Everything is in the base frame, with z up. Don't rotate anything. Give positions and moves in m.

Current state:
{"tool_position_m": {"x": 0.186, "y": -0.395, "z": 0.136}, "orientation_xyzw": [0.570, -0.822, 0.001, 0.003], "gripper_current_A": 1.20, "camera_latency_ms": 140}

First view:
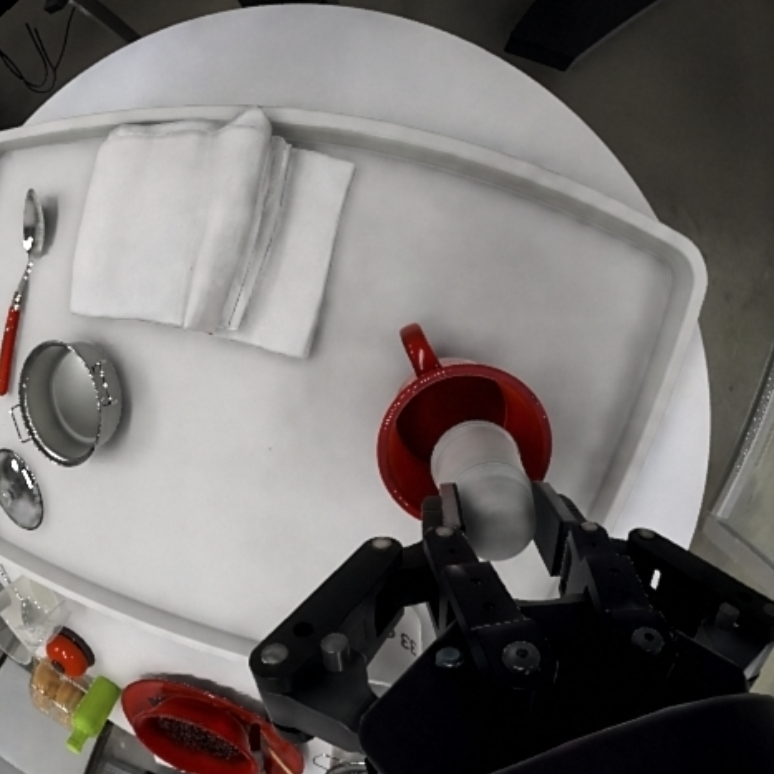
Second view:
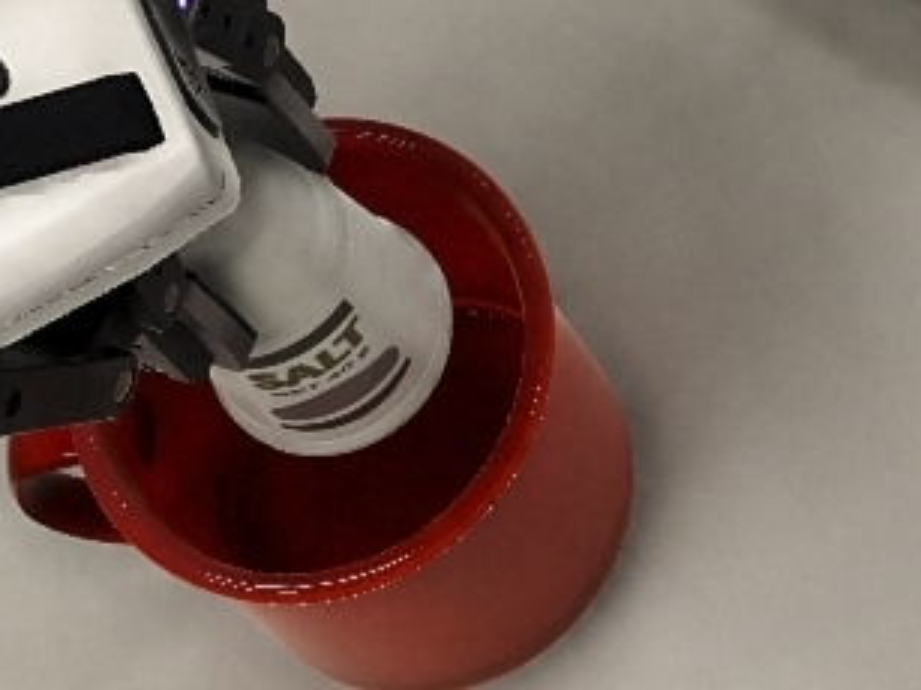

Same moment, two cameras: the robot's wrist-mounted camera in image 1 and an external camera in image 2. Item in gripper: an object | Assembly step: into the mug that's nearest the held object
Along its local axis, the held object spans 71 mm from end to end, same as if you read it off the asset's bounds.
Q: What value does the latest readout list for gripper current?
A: 1.20 A

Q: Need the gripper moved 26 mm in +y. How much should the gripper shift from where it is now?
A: {"x": 0.000, "y": 0.026, "z": 0.000}
